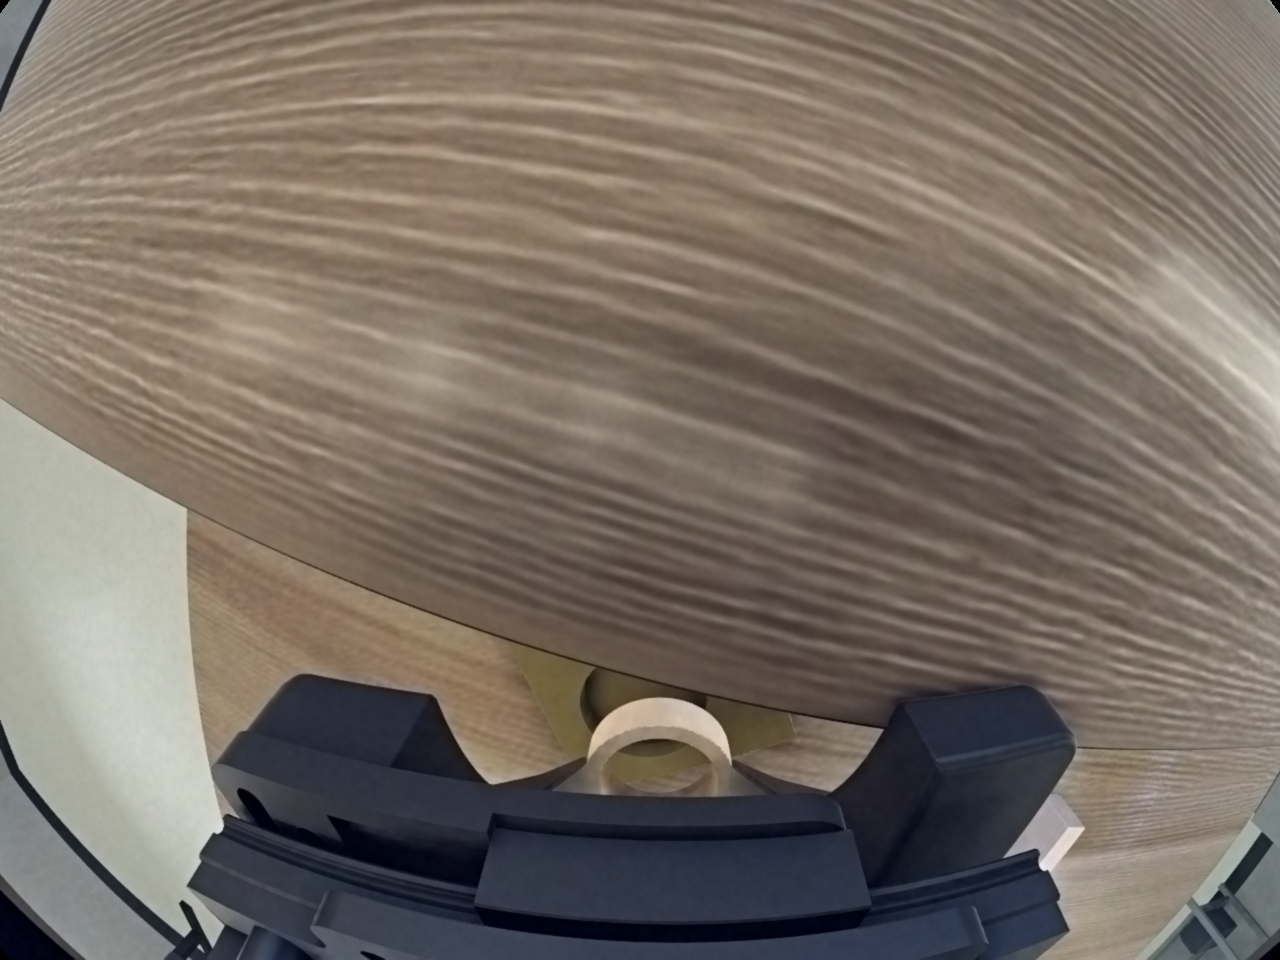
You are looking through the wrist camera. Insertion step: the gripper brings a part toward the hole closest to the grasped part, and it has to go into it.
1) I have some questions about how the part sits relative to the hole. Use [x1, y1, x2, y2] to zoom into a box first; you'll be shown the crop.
[520, 570, 820, 870]
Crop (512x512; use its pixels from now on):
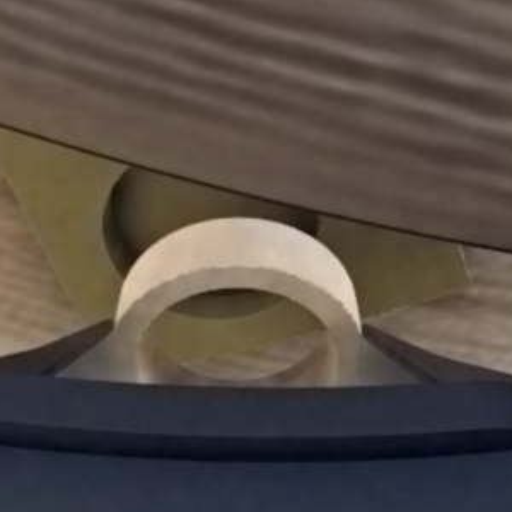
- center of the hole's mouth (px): (210, 235)
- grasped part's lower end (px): (237, 312)
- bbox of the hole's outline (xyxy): [103, 140, 320, 319]
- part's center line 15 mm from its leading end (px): (236, 365)
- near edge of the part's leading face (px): (252, 216)
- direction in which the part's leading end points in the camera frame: [0.04, -0.15, 0.99]
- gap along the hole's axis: 35 mm
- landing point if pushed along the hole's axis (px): (248, 214)
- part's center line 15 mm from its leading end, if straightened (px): (231, 365)
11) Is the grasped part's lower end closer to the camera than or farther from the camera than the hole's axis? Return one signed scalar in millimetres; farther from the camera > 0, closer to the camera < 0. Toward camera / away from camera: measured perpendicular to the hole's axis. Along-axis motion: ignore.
-6
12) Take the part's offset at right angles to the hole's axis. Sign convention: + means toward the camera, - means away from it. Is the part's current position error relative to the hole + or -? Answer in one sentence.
The error is +.
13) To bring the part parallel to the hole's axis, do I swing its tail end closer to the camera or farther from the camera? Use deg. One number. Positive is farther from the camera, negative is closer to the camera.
0.6
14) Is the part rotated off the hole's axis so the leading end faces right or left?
left
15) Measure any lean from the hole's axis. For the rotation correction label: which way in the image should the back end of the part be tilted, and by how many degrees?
Left, 3.2°
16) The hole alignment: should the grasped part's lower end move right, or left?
left
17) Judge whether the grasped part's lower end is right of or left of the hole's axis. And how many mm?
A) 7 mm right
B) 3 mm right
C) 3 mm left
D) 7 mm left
A
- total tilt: 3.3 degrees
